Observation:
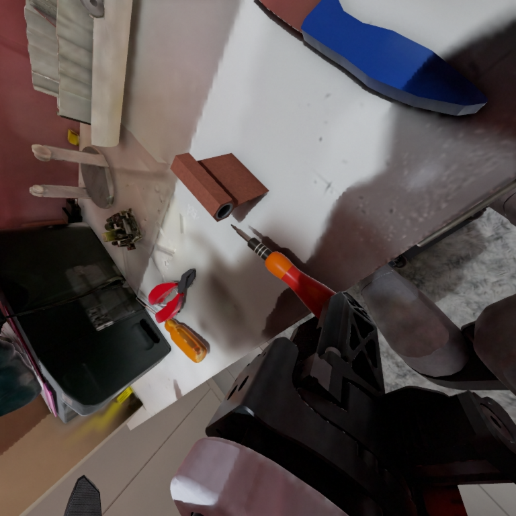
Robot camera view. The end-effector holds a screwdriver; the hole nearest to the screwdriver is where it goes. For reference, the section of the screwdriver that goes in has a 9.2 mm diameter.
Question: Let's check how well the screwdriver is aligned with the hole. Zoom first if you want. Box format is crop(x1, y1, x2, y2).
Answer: crop(190, 180, 290, 280)
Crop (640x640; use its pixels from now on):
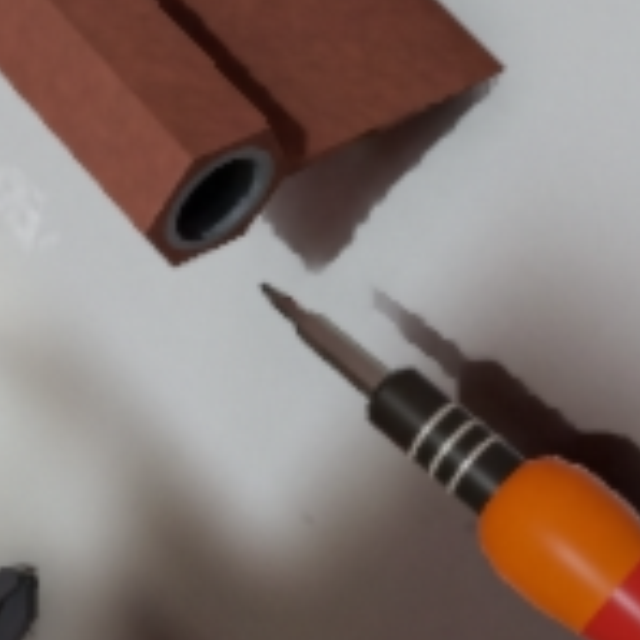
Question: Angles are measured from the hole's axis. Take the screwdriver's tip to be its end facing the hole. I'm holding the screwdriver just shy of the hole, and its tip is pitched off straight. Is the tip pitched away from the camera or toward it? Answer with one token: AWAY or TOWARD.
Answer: AWAY
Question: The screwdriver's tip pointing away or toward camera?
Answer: away
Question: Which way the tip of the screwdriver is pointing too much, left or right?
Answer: It points too much to the left.
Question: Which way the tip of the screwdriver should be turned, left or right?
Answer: It should be turned to the right.
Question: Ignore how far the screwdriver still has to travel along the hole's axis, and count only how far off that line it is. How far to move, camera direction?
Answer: 10.1 mm toward the camera.
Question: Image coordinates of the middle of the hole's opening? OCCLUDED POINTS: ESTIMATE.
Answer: [220, 200]
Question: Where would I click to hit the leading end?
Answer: [261, 284]
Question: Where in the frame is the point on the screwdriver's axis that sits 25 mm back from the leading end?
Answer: [403, 404]
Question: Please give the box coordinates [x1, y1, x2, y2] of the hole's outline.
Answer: [175, 157, 263, 241]
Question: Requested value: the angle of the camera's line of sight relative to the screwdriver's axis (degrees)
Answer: 65
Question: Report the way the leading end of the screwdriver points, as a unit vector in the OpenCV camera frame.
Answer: [-0.74, -0.64, 0.21]
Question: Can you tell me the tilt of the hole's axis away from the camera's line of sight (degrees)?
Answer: 62
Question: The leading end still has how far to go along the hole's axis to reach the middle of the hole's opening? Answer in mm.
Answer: 7.2 mm
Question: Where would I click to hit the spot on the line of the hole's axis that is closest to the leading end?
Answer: [257, 241]
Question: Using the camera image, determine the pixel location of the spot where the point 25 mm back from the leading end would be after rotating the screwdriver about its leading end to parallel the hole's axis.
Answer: [385, 424]
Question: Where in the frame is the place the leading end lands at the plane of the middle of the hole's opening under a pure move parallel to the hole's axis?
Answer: [226, 245]
